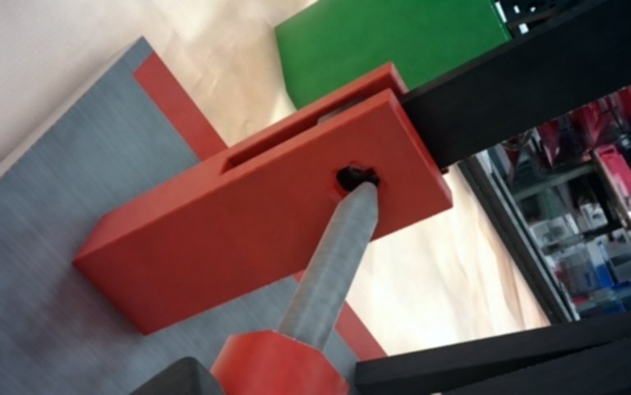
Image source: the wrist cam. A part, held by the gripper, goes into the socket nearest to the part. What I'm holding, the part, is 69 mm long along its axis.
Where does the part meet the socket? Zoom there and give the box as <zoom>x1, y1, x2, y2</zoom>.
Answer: <zoom>220, 50, 510, 340</zoom>
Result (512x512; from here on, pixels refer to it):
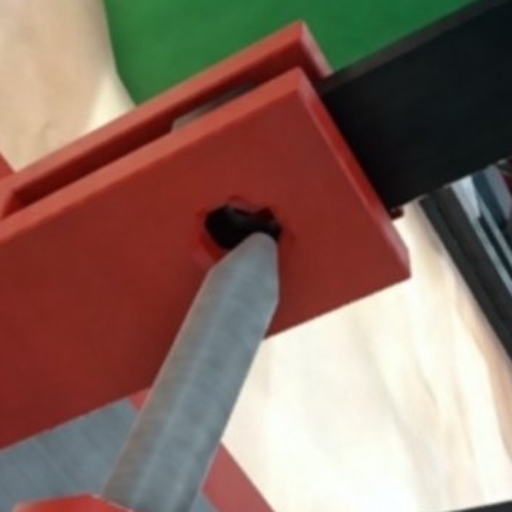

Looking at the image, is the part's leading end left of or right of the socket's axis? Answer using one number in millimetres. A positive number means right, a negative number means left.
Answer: 2

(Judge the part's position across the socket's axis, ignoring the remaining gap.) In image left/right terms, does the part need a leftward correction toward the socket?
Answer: Yes

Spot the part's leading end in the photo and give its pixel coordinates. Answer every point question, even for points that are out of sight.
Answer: x=262, y=243

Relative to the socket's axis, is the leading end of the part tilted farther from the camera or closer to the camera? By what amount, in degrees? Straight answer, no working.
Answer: 8° closer

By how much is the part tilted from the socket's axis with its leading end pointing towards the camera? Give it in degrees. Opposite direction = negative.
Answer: 8

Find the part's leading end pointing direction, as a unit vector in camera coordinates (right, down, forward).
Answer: [0.34, -0.63, 0.70]

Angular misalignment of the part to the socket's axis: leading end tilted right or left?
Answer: right

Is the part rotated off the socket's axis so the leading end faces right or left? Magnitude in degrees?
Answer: 13° right

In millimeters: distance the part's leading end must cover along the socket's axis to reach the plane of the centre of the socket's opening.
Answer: 8 mm

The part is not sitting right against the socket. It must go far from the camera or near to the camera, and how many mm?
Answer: Far from the camera, by 5 mm.

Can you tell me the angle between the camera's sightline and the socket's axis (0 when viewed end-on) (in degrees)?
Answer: 33

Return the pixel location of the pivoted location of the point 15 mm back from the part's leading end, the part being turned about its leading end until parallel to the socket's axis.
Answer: x=253, y=355

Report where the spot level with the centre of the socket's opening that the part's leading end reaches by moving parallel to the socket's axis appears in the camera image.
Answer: x=266, y=193

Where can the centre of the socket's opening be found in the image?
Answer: x=241, y=242

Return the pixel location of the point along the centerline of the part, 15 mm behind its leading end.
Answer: x=206, y=368
